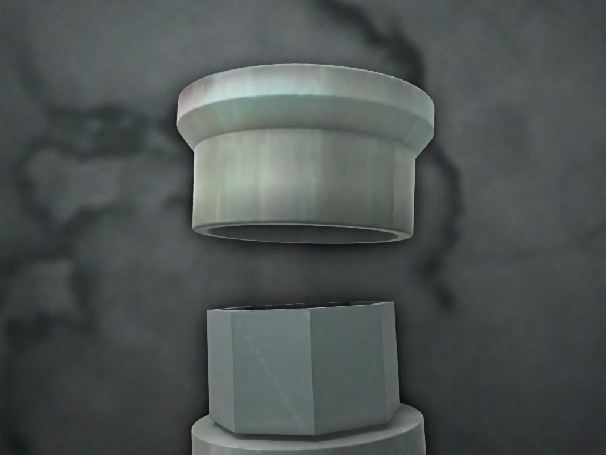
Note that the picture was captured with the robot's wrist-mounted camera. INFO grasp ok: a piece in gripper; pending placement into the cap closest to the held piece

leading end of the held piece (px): [301, 305]
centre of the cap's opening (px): [302, 235]
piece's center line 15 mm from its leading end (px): [307, 425]
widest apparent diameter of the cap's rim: 192 px
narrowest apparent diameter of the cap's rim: 18 px
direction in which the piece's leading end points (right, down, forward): [-0.05, -0.99, 0.11]
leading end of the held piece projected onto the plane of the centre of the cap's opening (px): [303, 234]
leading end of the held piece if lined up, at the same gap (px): [300, 304]
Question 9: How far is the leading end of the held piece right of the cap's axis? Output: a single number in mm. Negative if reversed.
0.1
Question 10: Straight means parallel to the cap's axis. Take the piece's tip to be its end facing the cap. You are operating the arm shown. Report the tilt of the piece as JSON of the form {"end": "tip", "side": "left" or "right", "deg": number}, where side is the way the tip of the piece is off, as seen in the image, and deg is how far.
{"end": "tip", "side": "left", "deg": 5}
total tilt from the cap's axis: 5°
